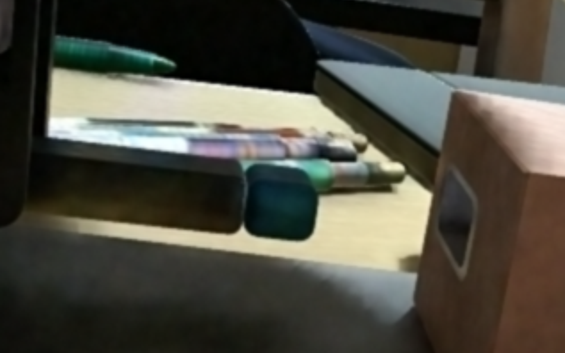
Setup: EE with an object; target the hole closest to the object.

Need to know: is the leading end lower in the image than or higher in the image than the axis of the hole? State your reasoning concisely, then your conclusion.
Leading end at (312, 205), hole at (455, 216)
Gap along the axis ≈ 20.4 mm
Pushed straight in, it lands at (437, 221)
Its miss has a component of 6.6 px toward the bottom of the picture
Scale that way ≈ 6.43 px/mm
Offset = 6.6 / 6.43 = 1.0 mm
=> lower
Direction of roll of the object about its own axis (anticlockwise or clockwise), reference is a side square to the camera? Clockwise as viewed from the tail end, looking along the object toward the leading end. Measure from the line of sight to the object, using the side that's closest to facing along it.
clockwise
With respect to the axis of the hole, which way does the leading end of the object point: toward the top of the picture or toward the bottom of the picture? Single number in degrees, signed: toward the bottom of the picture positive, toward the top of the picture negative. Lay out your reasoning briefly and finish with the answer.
Leading end at (312, 205)
30 mm back along its center line: (120, 182)
If it were straight, that would be at (120, 180)
The difference has a component of 2.3 px toward the bottom of the picture
At about 6.55 px/mm, that's 2.3 / 6.55 = 0.4 mm
Its tail end leans asin(0.4 / 30) = 1° that way, so its leading end points toward the top of the picture
=> -1
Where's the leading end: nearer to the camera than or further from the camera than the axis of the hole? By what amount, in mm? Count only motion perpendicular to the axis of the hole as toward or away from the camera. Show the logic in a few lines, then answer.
Leading end at (312, 205), hole at (455, 216)
Gap along the axis ≈ 20.4 mm
Pushed straight in, it lands at (437, 221)
Its miss has a component of 17.3 px further from the camera
Scale that way ≈ 1.44 px/mm
Offset = 17.3 / 1.44 = 12.0 mm
=> further, 12.0 mm
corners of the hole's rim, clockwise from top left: (448, 166), (475, 204), (462, 272), (437, 227)
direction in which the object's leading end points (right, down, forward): [0.97, 0.14, 0.18]
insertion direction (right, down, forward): [0.97, 0.15, 0.19]
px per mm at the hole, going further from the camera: 1.5
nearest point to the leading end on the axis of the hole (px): (323, 199)
